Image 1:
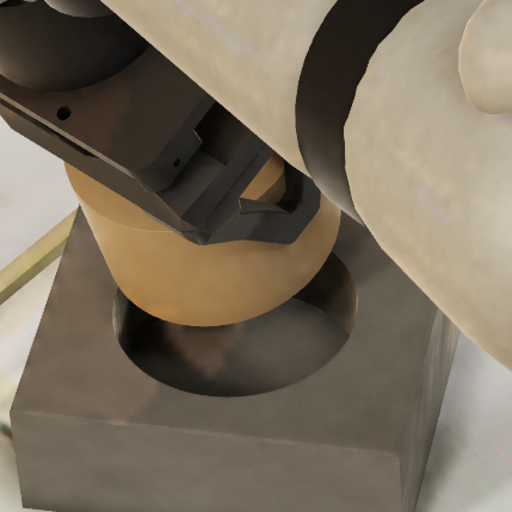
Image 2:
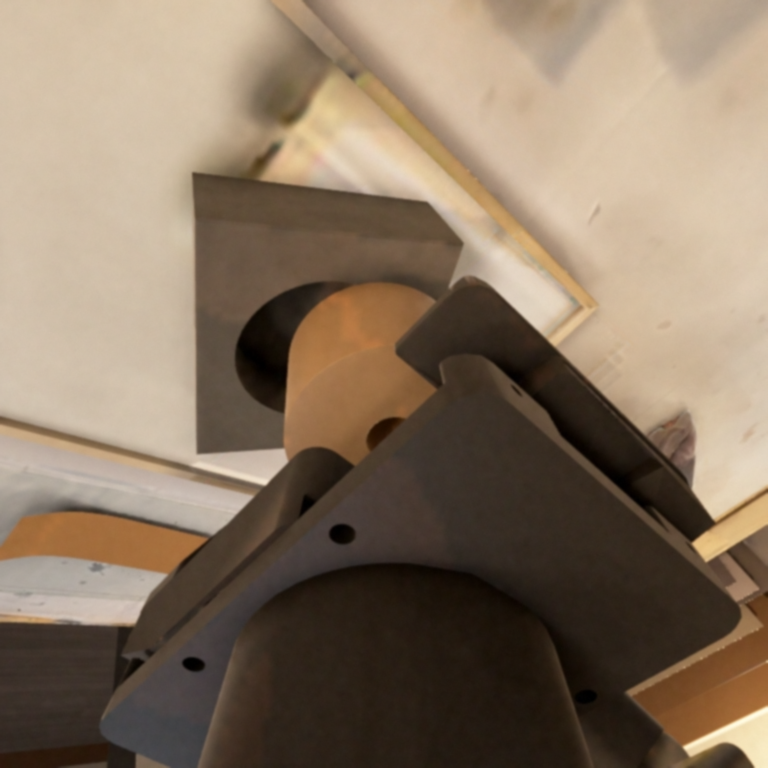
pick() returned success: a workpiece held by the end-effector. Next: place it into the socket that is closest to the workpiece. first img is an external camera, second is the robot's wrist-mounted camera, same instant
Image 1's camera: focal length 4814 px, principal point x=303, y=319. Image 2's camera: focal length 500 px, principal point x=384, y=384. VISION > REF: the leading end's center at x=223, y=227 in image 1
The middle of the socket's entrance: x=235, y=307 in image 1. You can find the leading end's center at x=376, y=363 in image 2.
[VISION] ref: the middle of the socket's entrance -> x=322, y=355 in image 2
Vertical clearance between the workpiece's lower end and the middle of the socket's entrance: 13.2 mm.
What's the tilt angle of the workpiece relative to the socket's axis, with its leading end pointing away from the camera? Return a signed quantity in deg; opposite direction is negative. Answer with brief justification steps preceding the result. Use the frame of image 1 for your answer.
Leading end at x=223, y=227
10 mm back along its center line: x=215, y=207
If it were straight, that would be at x=221, y=202
The difference has a component of 3.9 px towards the camera
At about 2.47 px/mm, that's 3.9 / 2.47 = 1.6 mm
Its tail end leans asin(1.6 / 10) = 9° that way, so its leading end points away from the camera
Answer: 9
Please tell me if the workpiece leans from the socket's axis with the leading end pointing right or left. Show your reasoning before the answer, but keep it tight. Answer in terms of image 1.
Leading end at x=223, y=227
10 mm back along its center line: x=215, y=207
If it were straight, that would be at x=221, y=202
The difference has a component of 6.5 px left
At about 3.56 px/mm, that's 6.5 / 3.56 = 1.8 mm
Its tail end leans asin(1.8 / 10) = 10° that way, so its leading end points right
Answer: Right
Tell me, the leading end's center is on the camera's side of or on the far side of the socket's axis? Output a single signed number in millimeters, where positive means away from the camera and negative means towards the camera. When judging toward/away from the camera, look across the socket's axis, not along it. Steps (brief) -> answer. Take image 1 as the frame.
Image 1: leading end at x=223, y=227, socket at x=235, y=307
Image 2: leading end at x=376, y=363, socket at x=322, y=355
Let g be the gap along the axis, d the offset away from image 1's camera, and s the offset to the right in image 1
s ≈ -1.2 mm
In image 1 it looks 23.0 mm out along the axis: 0.7 g + 0.71 d = 23.0
In image 2 it looks 19.3 mm across the axis (right is positive): 0.99 d - 0.12 s = 19.3
Solving: g = 13.2 mm, d = 19.3 mm
Answer: 19.3
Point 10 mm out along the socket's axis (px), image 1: x=232, y=282
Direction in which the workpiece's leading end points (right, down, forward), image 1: [0.22, 0.55, 0.81]
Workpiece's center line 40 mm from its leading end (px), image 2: x=389, y=424
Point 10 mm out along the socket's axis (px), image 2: x=327, y=371
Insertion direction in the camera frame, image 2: [-0.29, -0.66, 0.70]
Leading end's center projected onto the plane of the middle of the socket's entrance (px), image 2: x=367, y=343
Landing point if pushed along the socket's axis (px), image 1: x=226, y=260
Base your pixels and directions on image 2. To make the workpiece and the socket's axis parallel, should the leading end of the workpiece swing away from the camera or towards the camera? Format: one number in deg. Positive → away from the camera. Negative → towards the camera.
-12
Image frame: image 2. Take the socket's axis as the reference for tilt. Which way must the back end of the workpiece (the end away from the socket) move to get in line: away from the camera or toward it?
Away from the camera
